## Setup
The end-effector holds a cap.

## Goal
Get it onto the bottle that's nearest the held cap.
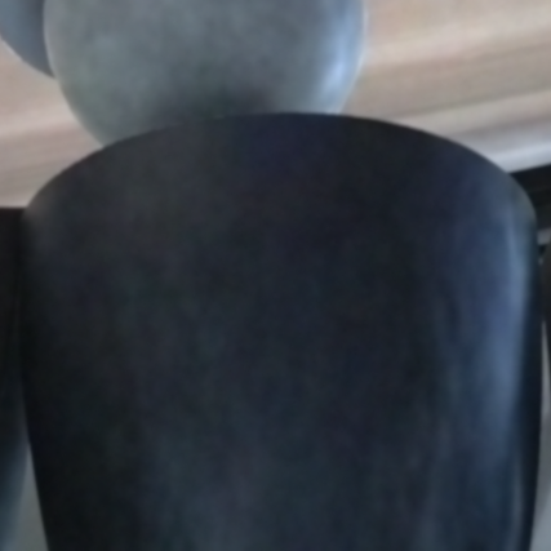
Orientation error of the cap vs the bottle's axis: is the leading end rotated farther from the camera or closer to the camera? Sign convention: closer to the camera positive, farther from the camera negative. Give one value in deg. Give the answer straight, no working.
6

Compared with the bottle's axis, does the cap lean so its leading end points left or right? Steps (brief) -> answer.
Leading end at x=274, y=249
20 mm back along its center line: x=284, y=494
If it were straight, that would be at x=344, y=473
The difference has a component of 64.1 px left
At about 13.22 px/mm, that's 64.1 / 13.22 = 4.8 mm
Its back end leans asin(4.8 / 20) = 14° that way, so its leading end points right
=> right

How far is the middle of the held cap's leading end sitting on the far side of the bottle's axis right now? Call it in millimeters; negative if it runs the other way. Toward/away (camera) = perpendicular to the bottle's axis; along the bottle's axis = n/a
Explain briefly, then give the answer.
Leading end at x=274, y=249, bottle at x=244, y=141
Gap along the axis ≈ 11.7 mm
Pushed straight on, it lands at x=243, y=146
Its miss has a component of 3.7 px farther from the camera
Scale that way ≈ 6.54 px/mm
Offset = 3.7 / 6.54 = 0.6 mm
=> 0.6

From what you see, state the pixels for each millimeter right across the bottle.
10.5

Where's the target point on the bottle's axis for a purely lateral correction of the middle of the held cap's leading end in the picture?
x=276, y=244
